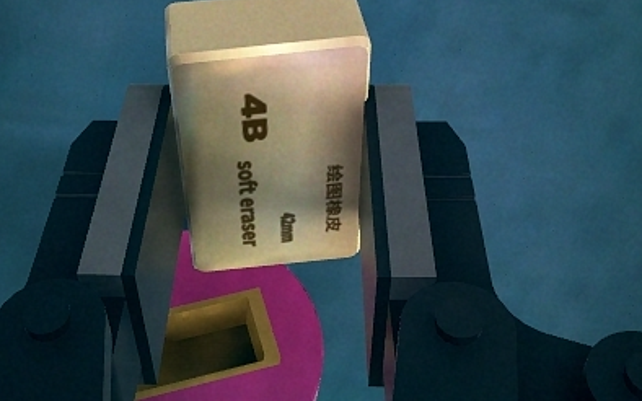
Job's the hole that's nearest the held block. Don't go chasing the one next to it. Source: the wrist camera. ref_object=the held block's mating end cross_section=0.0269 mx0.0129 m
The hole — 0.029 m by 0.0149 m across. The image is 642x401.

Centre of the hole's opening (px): (189, 344)
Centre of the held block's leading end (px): (274, 239)
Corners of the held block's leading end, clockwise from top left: (191, 220), (346, 202), (360, 259), (195, 279)
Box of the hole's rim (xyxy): [113, 296, 266, 395]
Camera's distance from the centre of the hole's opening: 19.3 cm
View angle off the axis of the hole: 25.0°
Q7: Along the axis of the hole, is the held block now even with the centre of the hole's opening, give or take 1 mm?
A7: No
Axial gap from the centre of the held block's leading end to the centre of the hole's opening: 46.4 mm
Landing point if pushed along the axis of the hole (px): (264, 356)
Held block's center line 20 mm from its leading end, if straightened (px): (279, 168)
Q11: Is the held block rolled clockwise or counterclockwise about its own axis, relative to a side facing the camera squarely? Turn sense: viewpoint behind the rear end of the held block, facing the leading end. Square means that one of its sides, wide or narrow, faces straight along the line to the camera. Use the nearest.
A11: Counterclockwise
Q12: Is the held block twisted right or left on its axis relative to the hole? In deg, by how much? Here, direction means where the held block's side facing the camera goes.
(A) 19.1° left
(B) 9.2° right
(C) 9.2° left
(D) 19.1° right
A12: C
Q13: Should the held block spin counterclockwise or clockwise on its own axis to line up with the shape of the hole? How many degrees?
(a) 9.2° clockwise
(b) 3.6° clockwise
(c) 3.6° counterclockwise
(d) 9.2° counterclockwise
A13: d
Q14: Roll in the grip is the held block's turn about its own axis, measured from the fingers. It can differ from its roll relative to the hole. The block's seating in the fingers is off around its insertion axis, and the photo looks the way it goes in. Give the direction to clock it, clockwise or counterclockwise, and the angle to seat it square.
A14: clockwise, 8.8°
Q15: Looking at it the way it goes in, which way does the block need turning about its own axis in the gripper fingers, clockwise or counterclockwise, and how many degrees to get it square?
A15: 8.8° clockwise
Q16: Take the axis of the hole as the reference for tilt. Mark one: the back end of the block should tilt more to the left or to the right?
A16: right
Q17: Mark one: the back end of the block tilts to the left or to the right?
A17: left
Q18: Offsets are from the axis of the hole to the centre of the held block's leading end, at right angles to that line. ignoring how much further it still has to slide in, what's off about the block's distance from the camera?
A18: it's too close
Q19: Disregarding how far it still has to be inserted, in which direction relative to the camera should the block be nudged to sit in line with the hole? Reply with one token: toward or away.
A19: away
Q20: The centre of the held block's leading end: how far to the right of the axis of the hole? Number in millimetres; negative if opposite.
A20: 15.6
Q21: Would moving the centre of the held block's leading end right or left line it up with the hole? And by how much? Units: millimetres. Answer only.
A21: 15.6 mm left
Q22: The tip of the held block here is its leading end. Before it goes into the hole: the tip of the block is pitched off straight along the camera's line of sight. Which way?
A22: Toward the lens
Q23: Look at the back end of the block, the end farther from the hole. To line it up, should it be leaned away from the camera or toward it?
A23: Toward it
